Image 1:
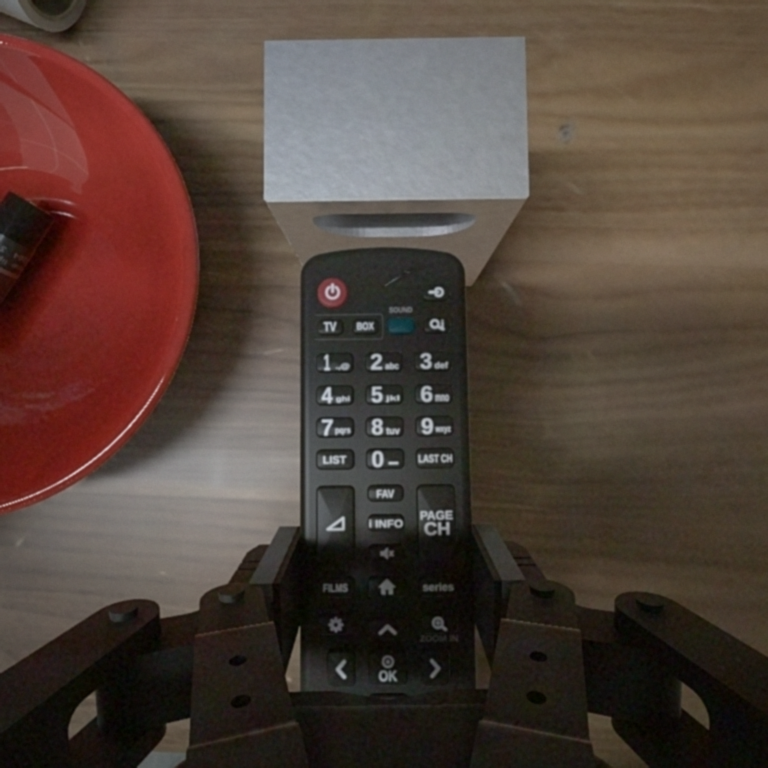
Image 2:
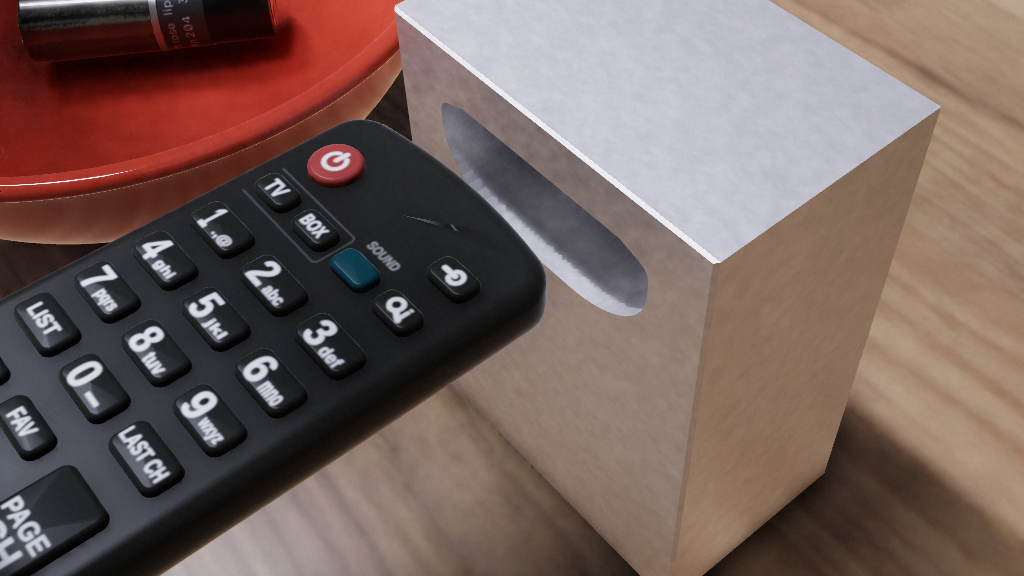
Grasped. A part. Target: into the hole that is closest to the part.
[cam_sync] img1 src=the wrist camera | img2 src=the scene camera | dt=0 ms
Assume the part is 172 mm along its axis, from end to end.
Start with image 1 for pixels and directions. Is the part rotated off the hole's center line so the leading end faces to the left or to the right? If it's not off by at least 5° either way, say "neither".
neither

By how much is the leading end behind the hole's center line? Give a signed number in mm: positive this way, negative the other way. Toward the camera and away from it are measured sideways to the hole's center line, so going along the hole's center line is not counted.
-5.8

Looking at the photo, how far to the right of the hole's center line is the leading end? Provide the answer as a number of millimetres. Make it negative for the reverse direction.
-3.4

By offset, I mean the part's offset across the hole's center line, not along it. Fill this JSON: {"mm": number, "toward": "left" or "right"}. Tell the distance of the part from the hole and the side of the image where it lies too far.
{"mm": 3.4, "toward": "left"}

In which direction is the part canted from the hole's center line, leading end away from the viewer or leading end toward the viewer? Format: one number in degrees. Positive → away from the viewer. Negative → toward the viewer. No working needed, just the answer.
-1

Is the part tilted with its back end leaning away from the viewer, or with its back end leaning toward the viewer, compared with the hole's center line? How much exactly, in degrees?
1° away
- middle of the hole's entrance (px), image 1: (394, 225)
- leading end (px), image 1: (382, 251)
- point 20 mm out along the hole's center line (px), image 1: (395, 293)
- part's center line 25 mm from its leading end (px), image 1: (383, 340)
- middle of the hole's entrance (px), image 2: (538, 217)
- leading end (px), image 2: (472, 207)
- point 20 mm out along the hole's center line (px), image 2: (430, 285)
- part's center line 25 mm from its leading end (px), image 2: (327, 298)
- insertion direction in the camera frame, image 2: [0.77, -0.51, 0.38]
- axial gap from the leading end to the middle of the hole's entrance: 9.2 mm
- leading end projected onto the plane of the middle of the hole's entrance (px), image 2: (522, 177)
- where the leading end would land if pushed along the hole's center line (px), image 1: (382, 218)

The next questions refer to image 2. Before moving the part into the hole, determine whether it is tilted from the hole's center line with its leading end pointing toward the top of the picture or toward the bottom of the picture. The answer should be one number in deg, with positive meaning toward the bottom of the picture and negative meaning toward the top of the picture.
-1

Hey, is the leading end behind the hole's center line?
no

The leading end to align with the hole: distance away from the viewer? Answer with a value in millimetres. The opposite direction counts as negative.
2.5
